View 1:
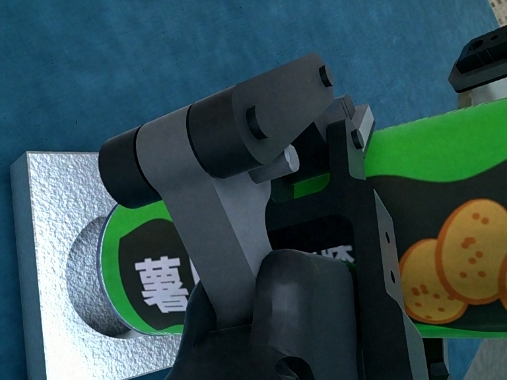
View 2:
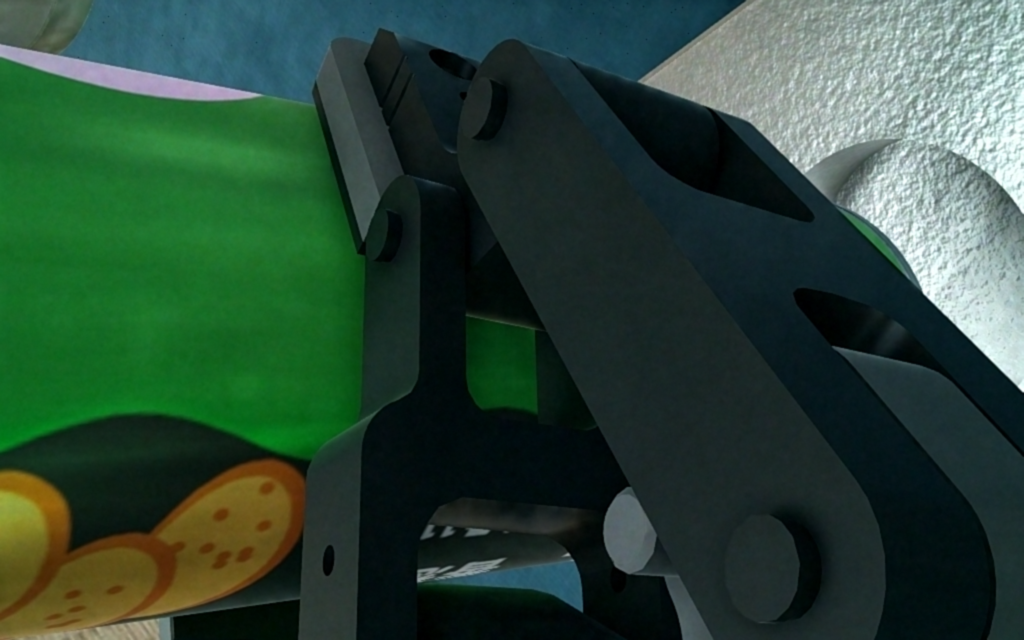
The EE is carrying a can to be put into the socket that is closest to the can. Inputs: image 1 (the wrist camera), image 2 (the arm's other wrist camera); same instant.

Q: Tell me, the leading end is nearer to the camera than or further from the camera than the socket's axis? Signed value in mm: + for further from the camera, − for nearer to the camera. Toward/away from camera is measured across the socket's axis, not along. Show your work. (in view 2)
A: View 2: leading end at (781, 362), socket at (890, 290)
View 1: leading end at (158, 260), socket at (130, 272)
Let g be the gap along the axis, d the offset away from view 2's camera, and s the offset downward in view 2
s ≈ 6.7 mm
In view 2 it looks 24.4 mm out along the axis: 0.49 g + 0.87 d - 0.02 s = 24.4
In view 1 it looks -3.6 mm across the axis (down is positive): -1.0 d - 0.04 s = -3.6
Solving: g = 44.2 mm, d = 3.3 mm
Answer: +3.3
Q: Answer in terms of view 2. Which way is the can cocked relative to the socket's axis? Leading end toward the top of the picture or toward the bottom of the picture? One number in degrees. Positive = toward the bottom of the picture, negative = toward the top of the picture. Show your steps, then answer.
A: Leading end at (781, 362)
50 mm back along its center line: (606, 358)
If it were straight, that would be at (620, 423)
The difference has a component of 66.7 px toward the top of the picture
At about 5.81 px/mm, that's 66.7 / 5.81 = 11.5 mm
Its tail end leans asin(11.5 / 50) = 13° that way, so its leading end points toward the bottom of the picture
Answer: +13
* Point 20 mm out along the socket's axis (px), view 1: (147, 269)
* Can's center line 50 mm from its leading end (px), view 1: (242, 249)
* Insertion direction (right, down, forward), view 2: [0.72, -0.18, 0.67]
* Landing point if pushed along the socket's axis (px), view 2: (888, 322)
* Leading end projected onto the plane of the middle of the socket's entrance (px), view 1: (118, 267)
